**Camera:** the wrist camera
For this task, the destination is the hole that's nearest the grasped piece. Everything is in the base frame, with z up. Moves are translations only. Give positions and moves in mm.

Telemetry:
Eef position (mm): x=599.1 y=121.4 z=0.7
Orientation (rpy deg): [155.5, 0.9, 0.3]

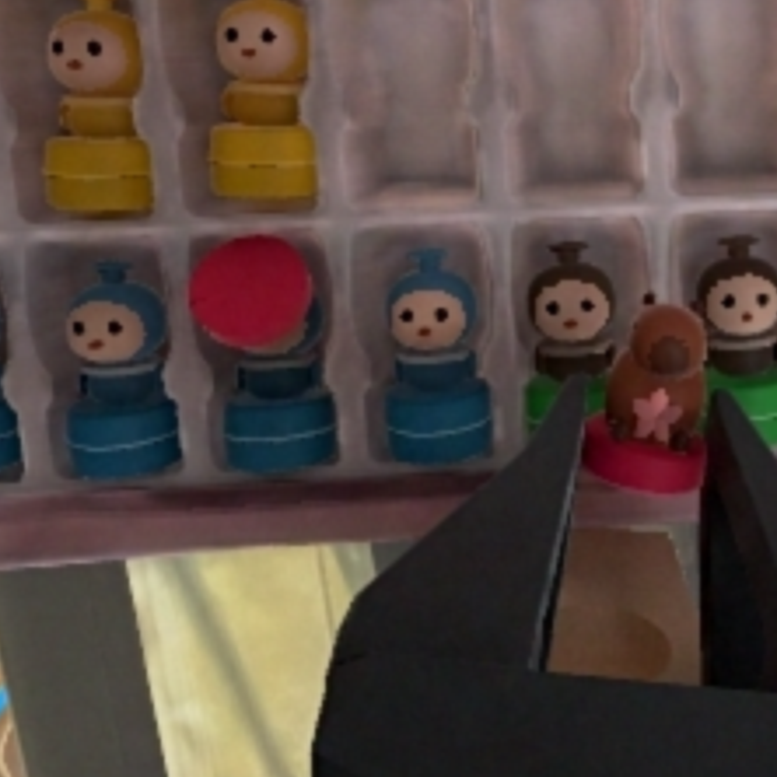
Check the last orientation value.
[155.5, 0.9, 0.3]
